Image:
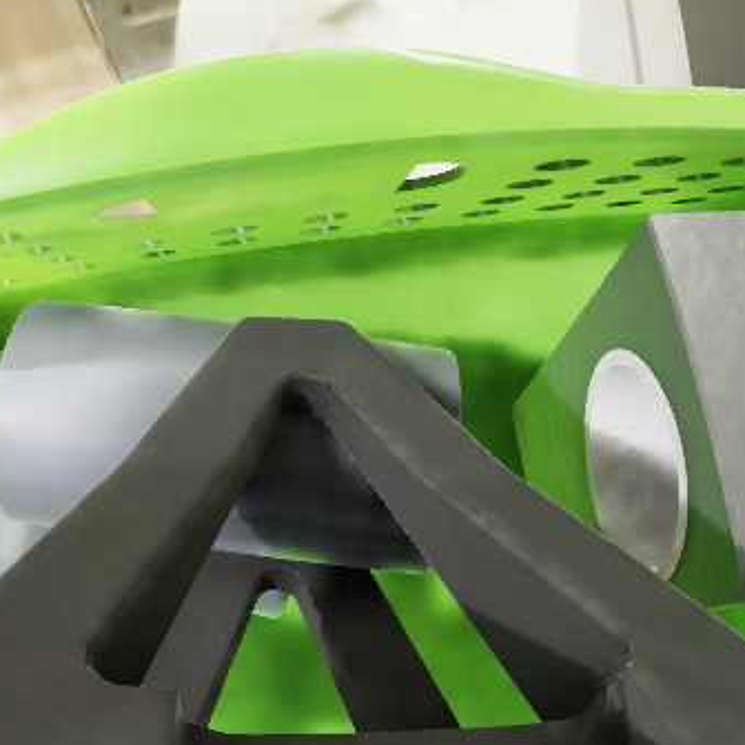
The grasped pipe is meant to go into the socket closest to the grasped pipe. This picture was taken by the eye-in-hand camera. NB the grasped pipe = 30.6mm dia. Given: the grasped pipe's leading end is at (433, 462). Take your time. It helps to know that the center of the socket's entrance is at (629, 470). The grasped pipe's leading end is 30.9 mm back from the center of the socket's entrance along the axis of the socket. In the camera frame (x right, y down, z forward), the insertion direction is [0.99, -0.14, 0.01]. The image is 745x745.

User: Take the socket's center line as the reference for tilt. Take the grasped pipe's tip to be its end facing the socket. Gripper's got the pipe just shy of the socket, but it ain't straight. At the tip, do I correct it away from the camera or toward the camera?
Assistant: Toward
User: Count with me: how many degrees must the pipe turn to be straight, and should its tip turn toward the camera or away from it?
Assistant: 2 degrees, toward the camera.
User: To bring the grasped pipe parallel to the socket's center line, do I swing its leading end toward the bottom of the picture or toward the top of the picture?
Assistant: Up
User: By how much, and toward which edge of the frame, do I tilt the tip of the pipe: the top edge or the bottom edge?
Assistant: 15° toward the top edge
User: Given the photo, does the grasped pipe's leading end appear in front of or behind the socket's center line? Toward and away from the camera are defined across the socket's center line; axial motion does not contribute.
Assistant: In front
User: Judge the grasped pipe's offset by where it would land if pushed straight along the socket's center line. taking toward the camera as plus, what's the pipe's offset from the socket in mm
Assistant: +5.3 mm
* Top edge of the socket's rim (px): (613, 366)
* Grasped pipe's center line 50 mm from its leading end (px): (68, 415)
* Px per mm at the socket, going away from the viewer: 2.6
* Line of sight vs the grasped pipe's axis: 79°
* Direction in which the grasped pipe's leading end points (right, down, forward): [0.99, 0.13, 0.03]
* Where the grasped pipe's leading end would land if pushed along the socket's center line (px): (639, 432)
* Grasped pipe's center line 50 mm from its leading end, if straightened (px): (71, 513)
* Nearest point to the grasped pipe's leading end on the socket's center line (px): (432, 500)
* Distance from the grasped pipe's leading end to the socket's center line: 7.5 mm
